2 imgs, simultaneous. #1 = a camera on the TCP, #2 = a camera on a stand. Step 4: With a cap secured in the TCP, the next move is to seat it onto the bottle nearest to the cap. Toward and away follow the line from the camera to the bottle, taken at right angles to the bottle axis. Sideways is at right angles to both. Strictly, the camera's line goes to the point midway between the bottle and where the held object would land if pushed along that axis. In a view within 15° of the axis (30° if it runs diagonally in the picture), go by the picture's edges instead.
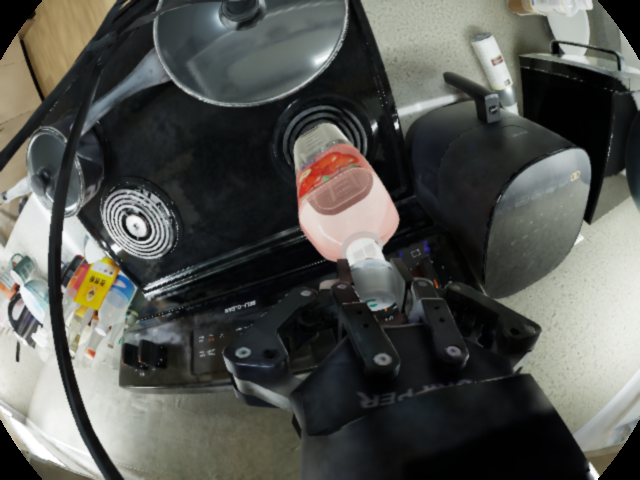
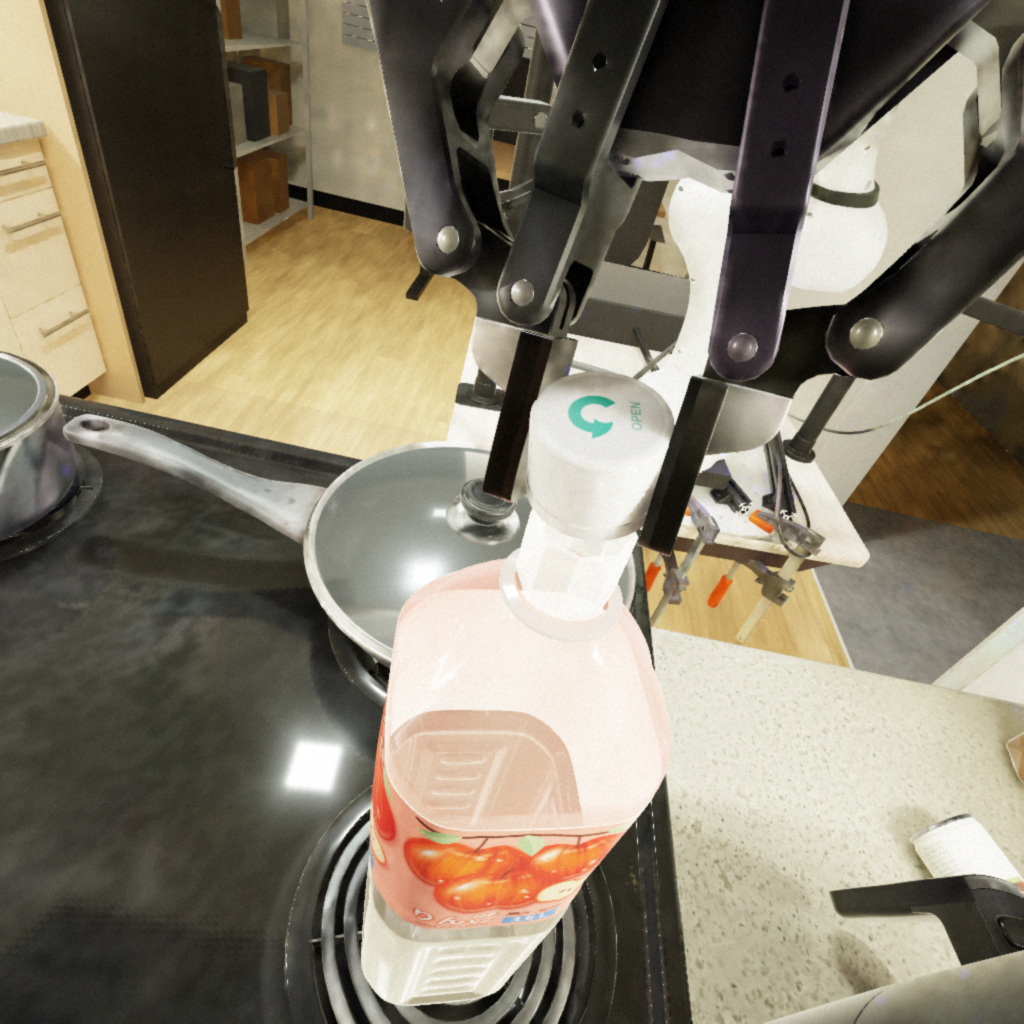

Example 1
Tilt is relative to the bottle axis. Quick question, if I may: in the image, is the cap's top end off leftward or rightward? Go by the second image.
It is off 7.5° leftward.

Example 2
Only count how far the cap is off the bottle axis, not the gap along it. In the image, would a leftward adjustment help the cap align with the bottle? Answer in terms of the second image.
No

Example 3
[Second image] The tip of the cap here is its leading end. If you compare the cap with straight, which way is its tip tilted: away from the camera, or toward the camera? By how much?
Away from the camera, 13.5 degrees

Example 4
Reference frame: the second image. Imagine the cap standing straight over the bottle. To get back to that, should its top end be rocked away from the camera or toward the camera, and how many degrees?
Away from the camera, 13.5 degrees.

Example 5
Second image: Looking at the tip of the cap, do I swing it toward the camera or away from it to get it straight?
Toward

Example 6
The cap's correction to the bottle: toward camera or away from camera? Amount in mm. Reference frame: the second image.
Toward camera, 5.4 mm.

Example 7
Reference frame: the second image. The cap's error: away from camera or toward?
Away from the camera.
